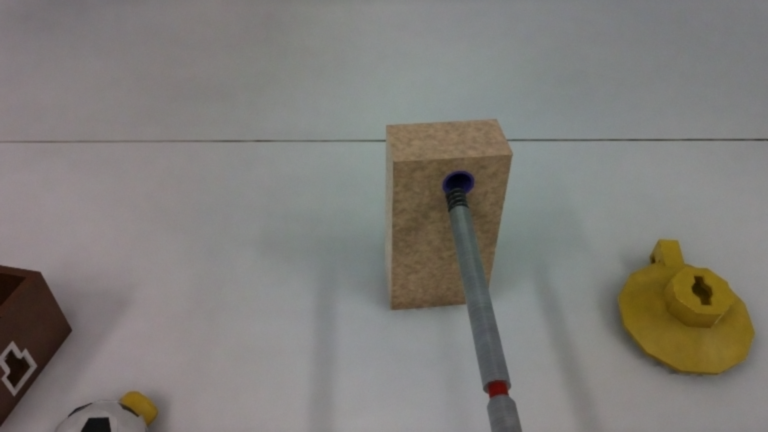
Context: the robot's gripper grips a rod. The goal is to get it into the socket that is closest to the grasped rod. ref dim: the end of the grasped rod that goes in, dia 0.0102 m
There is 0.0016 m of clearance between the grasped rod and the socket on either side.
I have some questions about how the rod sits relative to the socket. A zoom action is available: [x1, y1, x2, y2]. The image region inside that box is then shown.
[390, 150, 500, 260]
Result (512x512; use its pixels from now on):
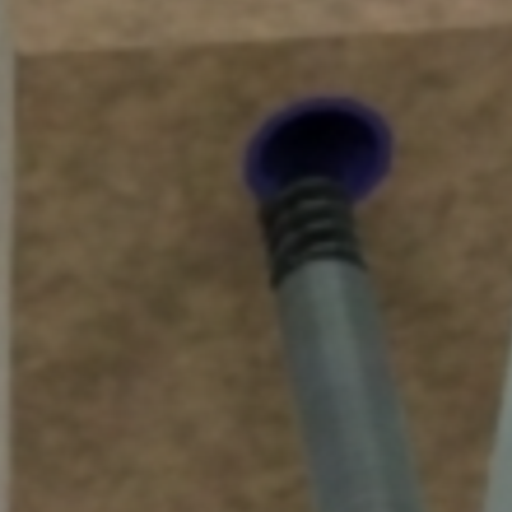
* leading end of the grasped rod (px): (301, 192)
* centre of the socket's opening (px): (318, 158)
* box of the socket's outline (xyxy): [257, 109, 379, 206]
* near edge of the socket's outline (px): (303, 111)
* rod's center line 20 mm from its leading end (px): (328, 316)
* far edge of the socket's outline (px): (332, 203)
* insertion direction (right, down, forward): [-0.11, -0.65, 0.75]
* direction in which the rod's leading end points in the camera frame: [-0.05, -0.66, 0.75]
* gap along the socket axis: 5 mm
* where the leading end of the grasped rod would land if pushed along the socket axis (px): (292, 165)
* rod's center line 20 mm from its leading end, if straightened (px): (340, 314)

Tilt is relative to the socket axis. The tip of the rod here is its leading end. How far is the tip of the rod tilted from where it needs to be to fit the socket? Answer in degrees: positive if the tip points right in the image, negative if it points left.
+3°

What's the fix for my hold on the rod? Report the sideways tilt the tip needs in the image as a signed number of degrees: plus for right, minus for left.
-3°

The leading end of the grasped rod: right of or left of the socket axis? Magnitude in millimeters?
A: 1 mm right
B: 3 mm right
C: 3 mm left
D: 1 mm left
C

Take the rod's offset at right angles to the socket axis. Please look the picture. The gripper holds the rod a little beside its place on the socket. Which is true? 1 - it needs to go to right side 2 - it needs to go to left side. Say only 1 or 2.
1
